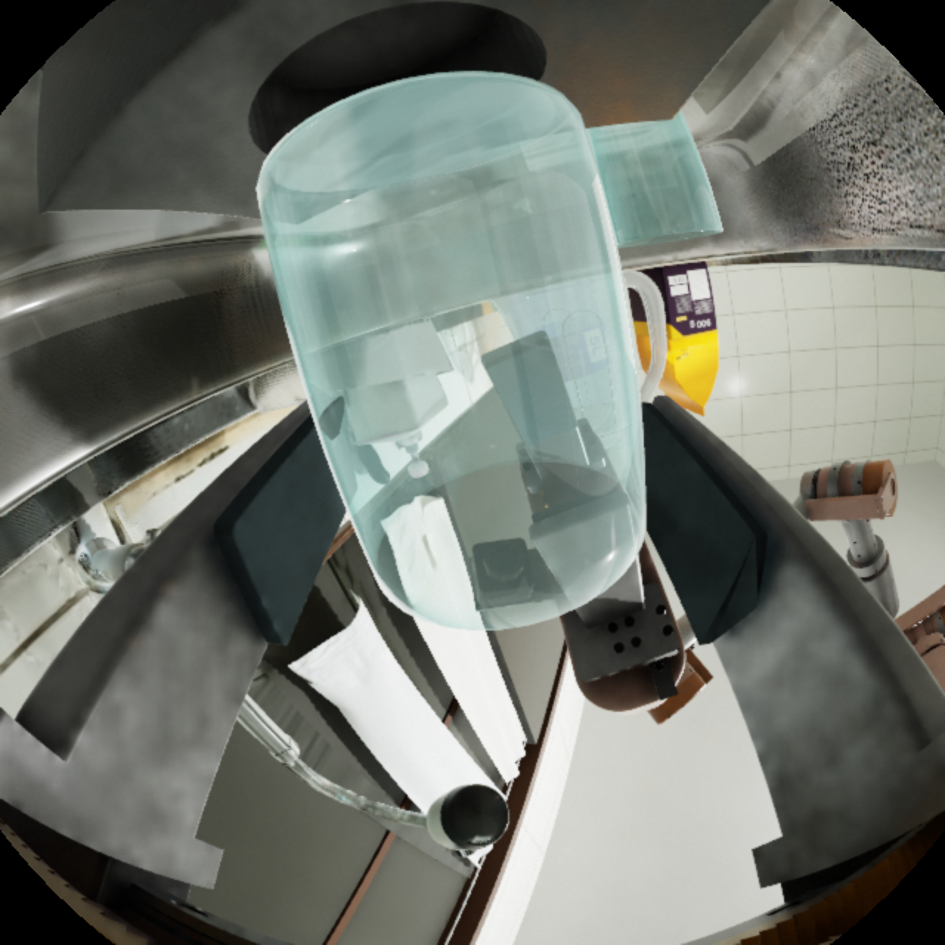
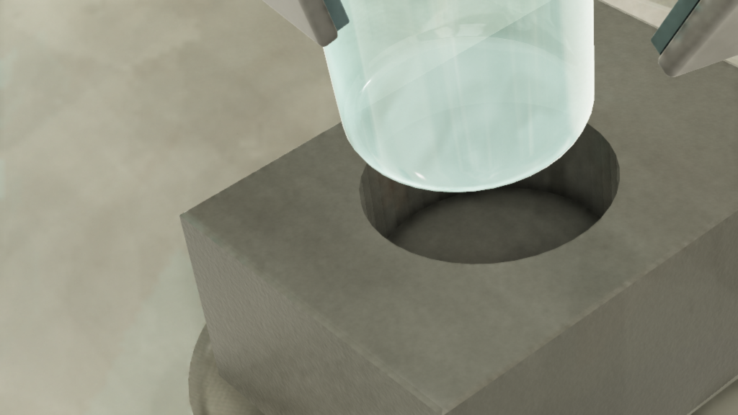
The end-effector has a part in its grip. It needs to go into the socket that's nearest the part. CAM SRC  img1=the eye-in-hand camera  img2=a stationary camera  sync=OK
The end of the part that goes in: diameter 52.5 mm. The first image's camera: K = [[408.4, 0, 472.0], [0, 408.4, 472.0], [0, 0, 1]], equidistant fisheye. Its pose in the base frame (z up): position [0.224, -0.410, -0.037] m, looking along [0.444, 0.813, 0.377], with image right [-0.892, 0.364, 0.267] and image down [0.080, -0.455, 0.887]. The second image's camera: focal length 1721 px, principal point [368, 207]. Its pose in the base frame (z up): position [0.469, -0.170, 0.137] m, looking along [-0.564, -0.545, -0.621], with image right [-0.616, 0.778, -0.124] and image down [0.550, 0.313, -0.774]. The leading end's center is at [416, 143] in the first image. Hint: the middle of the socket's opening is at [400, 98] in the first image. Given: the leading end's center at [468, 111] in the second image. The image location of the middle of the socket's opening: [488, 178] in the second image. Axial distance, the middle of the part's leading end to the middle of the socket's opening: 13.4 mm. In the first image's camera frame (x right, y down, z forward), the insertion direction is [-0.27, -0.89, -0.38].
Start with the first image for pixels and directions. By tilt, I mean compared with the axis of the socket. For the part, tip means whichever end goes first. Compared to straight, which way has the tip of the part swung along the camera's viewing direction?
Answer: Toward the camera
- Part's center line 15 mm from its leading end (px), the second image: [460, 53]
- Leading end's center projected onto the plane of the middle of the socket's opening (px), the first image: [396, 82]
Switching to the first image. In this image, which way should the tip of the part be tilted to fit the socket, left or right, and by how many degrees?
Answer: Left, 3 degrees
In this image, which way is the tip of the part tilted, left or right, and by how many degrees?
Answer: Right, 3 degrees
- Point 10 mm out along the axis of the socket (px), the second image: [484, 139]
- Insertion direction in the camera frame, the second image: [0.12, 0.77, 0.62]
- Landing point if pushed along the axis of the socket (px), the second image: [473, 163]
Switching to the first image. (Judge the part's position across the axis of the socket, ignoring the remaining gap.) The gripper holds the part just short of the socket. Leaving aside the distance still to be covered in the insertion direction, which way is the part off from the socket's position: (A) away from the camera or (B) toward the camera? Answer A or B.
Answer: B
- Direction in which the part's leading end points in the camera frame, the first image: [-0.22, -0.87, -0.44]
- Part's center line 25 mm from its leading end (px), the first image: [450, 285]
